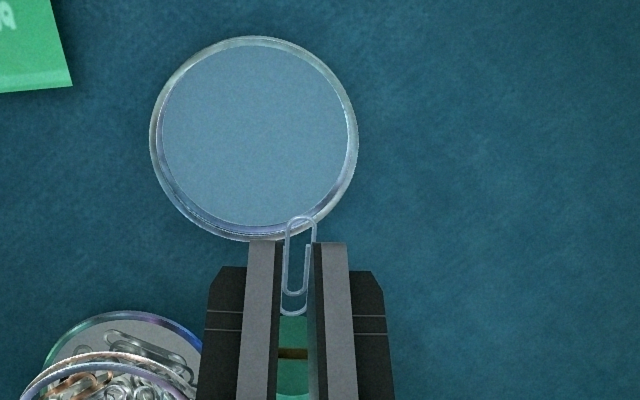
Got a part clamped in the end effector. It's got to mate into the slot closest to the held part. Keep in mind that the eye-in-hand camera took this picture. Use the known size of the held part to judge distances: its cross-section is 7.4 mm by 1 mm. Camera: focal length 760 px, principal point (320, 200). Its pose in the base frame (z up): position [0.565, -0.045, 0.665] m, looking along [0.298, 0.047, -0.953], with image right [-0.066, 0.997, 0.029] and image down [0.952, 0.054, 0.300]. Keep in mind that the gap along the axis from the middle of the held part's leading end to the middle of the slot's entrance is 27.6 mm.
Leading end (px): (293, 315)
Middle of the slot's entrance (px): (292, 353)
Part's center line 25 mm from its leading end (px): (299, 226)
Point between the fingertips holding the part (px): (295, 295)
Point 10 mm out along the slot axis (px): (294, 334)
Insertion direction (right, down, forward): [-0.07, 0.63, 0.77]
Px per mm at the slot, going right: 4.0
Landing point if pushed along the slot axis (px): (288, 372)
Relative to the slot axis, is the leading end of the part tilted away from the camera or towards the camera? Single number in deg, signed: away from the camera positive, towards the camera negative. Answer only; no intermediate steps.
-14
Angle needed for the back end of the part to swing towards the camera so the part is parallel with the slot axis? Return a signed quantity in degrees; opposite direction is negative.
+14
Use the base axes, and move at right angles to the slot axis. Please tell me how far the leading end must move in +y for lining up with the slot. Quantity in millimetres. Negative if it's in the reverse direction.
+1
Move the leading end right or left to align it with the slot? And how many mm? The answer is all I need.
Right, 1 mm
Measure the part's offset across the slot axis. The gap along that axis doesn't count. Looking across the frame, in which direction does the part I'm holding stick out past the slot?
To the left.
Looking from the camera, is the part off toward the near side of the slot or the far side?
Near side
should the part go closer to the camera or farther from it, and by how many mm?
farther from the camera, 5 mm
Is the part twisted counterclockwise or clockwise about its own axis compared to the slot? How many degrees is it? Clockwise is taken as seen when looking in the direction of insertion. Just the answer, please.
Counterclockwise, 10°
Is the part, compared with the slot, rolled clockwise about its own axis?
No
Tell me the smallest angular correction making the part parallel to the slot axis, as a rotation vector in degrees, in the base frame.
[0, 14, 0]
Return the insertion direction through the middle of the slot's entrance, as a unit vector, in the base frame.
[0.83, 0.00, -0.55]
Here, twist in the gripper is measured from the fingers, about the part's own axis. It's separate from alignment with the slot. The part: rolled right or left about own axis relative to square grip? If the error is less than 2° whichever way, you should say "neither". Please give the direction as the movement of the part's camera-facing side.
Right
